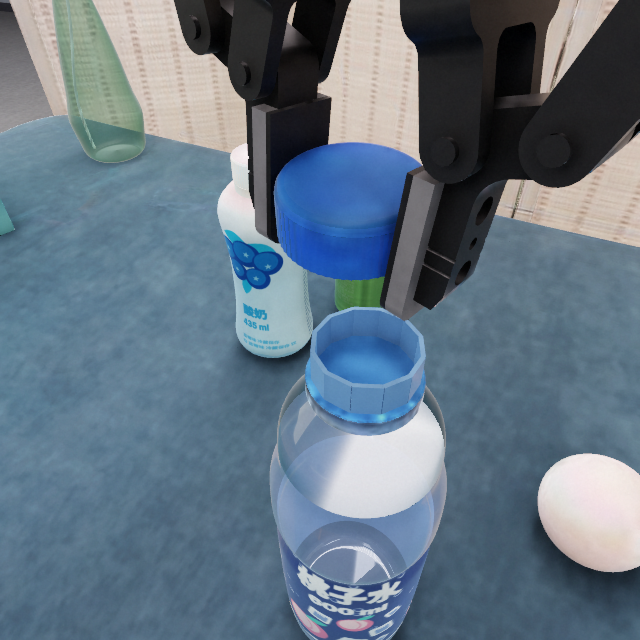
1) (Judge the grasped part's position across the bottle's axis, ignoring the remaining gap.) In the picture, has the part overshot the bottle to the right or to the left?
It has overshot to the left.

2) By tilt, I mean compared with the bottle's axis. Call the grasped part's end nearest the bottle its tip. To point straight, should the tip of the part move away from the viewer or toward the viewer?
toward

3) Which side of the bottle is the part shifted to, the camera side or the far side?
The far side, 10 mm.
